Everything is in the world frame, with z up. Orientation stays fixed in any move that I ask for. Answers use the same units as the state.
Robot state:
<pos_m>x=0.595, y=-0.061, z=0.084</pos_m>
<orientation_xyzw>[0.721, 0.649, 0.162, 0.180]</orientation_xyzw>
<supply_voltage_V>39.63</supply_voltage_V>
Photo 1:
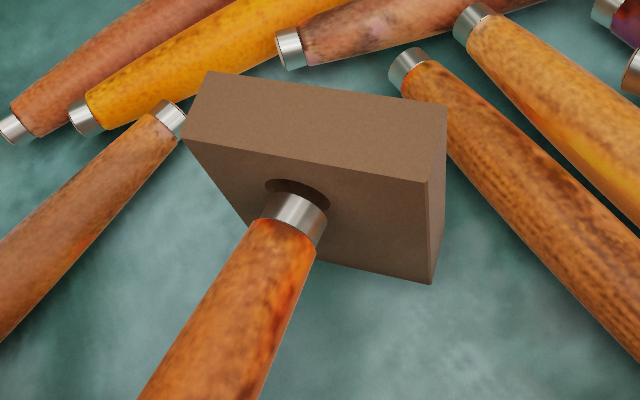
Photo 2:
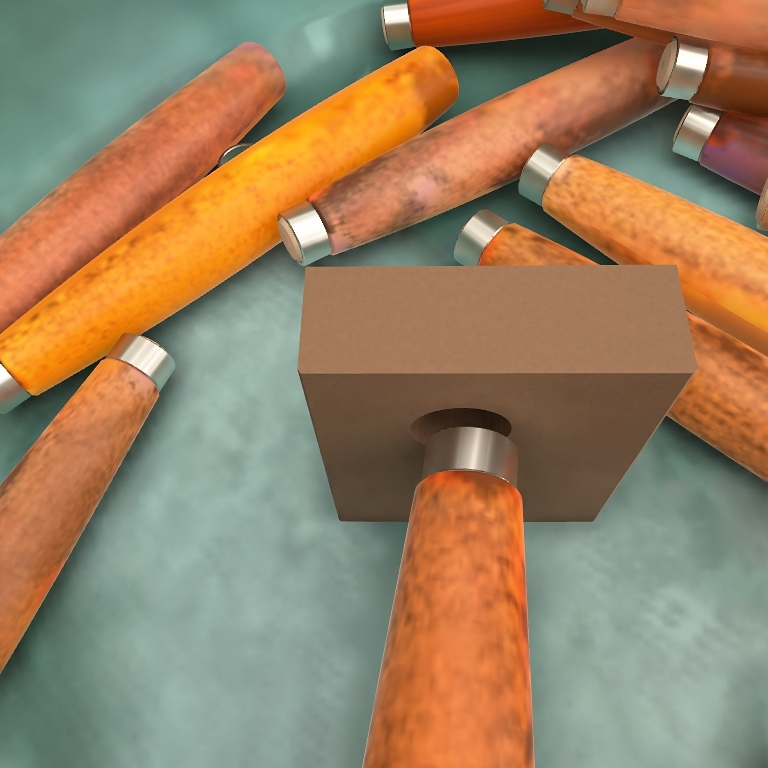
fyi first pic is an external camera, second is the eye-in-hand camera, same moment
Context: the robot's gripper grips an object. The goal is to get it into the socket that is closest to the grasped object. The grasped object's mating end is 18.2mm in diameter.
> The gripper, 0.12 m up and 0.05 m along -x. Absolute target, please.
x=0.545, y=-0.061, z=0.204
